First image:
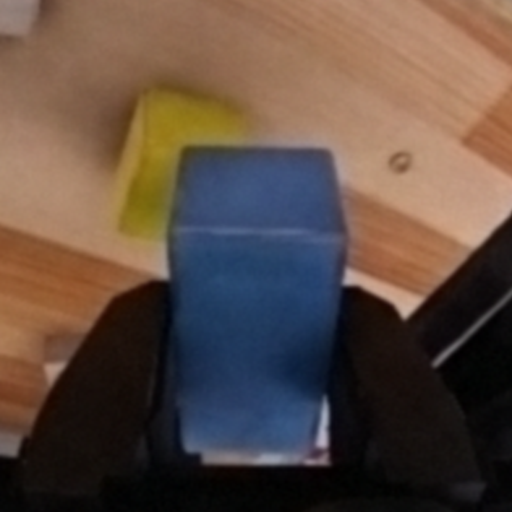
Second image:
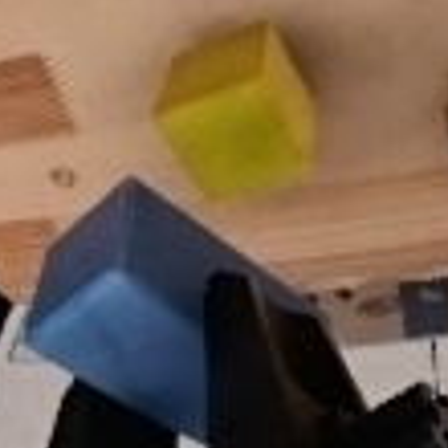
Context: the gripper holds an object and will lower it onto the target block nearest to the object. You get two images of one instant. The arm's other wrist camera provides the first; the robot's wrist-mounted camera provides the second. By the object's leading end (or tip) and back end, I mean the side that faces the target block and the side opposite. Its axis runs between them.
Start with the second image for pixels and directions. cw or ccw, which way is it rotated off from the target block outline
ccw
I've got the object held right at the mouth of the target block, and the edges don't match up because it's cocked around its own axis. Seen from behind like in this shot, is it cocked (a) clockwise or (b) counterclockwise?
b
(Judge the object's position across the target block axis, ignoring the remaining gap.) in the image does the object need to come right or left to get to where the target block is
right
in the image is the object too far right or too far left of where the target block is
too far left
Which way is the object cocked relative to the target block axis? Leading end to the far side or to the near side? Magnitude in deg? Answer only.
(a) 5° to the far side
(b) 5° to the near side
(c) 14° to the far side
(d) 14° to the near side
a
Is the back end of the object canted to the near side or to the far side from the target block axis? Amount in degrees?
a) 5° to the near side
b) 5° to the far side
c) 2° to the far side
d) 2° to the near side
a
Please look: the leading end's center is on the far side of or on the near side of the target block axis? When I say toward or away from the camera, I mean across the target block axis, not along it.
far side
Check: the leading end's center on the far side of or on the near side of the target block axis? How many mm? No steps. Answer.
13.7 mm to the far side
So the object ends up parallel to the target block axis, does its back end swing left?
yes
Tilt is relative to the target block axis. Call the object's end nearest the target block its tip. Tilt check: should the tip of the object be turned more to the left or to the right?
right
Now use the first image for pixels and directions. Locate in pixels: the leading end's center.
[252, 266]
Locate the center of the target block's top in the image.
[184, 201]
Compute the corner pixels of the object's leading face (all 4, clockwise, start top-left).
[179, 142], [334, 145], [308, 361], [189, 360]
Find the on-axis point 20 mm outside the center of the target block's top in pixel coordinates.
[190, 253]
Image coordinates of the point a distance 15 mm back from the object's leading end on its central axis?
[252, 314]
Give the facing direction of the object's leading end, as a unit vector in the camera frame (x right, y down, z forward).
[-0.03, -0.68, 0.73]
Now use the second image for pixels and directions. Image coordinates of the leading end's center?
[193, 284]
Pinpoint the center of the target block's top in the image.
[231, 146]
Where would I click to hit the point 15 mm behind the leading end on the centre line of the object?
[191, 335]
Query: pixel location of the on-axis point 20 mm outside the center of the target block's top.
[220, 203]
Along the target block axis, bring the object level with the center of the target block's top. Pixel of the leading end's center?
[215, 187]
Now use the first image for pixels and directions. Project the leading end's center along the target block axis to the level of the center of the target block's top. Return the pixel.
[233, 178]
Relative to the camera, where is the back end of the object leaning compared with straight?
Toward the camera
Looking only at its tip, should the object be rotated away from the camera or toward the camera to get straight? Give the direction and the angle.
Toward the camera, 4°
